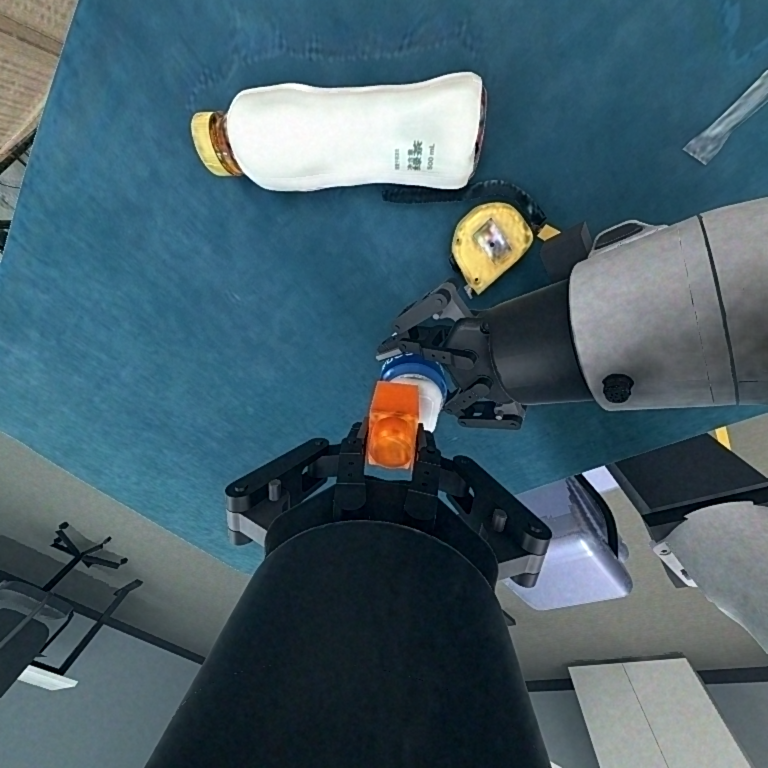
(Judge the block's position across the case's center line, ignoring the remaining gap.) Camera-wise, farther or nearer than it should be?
Nearer

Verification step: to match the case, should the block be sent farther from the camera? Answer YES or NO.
YES

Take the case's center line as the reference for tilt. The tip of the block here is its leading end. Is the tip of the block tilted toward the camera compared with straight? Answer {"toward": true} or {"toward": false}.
{"toward": false}

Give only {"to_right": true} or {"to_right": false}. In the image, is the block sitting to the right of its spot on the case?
{"to_right": false}

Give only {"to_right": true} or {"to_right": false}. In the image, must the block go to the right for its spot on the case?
{"to_right": true}
